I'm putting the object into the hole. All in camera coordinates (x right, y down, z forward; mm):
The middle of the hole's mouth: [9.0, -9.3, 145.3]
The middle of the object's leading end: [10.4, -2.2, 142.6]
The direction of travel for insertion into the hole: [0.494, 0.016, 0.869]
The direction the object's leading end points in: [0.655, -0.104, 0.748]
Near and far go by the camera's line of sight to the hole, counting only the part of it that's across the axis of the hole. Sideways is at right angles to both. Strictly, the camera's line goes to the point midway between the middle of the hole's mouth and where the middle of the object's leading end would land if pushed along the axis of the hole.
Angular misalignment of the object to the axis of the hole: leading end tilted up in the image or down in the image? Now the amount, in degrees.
Up, 8°
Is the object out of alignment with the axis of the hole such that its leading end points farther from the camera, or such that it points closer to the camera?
Closer
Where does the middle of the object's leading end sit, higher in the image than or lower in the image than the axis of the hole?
Lower
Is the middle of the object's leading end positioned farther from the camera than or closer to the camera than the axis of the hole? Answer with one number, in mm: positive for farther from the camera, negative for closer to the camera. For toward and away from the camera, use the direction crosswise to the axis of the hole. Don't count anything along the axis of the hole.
-3.5
